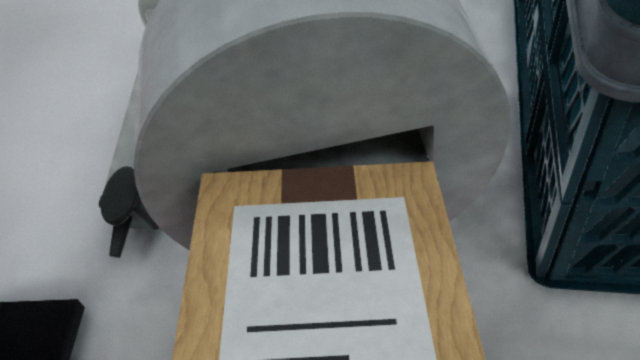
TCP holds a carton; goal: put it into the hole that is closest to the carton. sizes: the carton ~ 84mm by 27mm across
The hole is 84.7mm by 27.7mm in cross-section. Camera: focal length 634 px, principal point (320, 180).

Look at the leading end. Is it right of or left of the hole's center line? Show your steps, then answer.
Leading end at (319, 194), hole at (327, 172)
Gap along the axis ≈ 12.0 mm
Pushed straight in, it lands at (314, 170)
Its miss has a component of 12.9 px left
Scale that way ≈ 2.56 px/mm
Offset = 12.9 / 2.56 = 5.0 mm
So: Left

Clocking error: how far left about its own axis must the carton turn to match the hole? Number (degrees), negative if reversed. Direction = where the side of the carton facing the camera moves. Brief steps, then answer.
Across its leading end, its midline runs from (207, 200) to (430, 188)
Matched to the hole, that would run from (210, 209) to (430, 179)
So it's rolled about 6° right
So: 6

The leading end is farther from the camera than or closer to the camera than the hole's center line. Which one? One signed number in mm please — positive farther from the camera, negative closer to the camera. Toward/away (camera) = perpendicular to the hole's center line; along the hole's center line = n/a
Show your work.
Leading end at (319, 194), hole at (327, 172)
Gap along the axis ≈ 12.0 mm
Pushed straight in, it lands at (314, 170)
Its miss has a component of 3.9 px closer to the camera
Scale that way ≈ 1.67 px/mm
Offset = 3.9 / 1.67 = 2.3 mm
So: -2.3

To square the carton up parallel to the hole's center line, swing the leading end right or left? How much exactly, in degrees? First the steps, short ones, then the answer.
Leading end at (319, 194)
50 mm back along its center line: (324, 300)
If it were straight, that would be at (342, 311)
The difference has a component of 15.3 px left
At about 3.11 px/mm, that's 15.3 / 3.11 = 4.9 mm
Its tail end leans asin(4.9 / 50) = 6° that way, so its leading end points right
So: Left, 6 deg

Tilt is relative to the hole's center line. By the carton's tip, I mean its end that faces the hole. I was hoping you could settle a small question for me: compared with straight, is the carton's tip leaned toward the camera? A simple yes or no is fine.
No

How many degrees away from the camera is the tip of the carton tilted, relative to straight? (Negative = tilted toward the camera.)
10°
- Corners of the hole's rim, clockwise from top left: (212, 171), (433, 125), (433, 172), (230, 215)
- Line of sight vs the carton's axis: 42 deg
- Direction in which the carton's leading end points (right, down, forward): [-0.03, -0.65, 0.76]
